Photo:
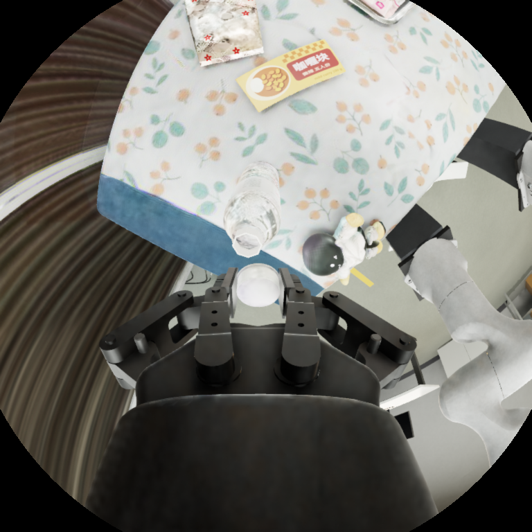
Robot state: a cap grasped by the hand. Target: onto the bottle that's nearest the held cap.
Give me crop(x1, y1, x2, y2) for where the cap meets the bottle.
crop(200, 210, 320, 330)
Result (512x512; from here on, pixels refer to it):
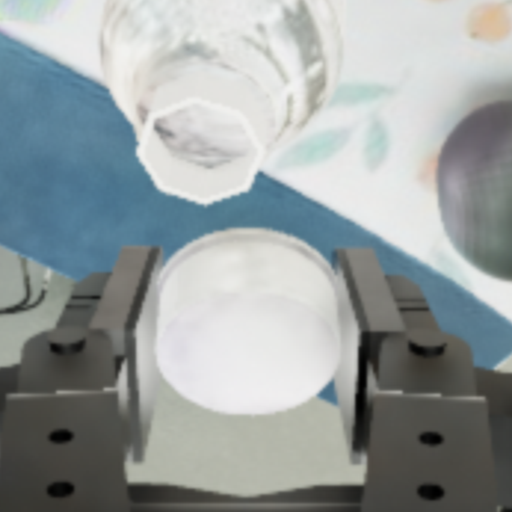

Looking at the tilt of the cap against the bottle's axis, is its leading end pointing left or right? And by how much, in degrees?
Left, 3 degrees

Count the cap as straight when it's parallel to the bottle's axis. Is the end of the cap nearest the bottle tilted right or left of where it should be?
left

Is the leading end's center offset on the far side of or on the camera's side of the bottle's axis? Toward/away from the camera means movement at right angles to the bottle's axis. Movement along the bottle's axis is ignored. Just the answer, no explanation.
Far side

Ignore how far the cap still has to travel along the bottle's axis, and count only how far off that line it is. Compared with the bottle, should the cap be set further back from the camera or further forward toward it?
Further forward
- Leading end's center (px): [247, 298]
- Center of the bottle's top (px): [200, 152]
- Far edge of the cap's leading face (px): [237, 360]
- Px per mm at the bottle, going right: 5.0
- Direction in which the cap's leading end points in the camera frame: [-0.03, -0.64, 0.77]
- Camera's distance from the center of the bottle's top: 17.7 cm
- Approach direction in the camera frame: [0.03, -0.64, 0.77]
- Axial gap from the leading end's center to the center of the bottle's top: 35 mm
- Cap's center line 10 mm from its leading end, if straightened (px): [244, 341]
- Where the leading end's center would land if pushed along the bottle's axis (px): [258, 177]
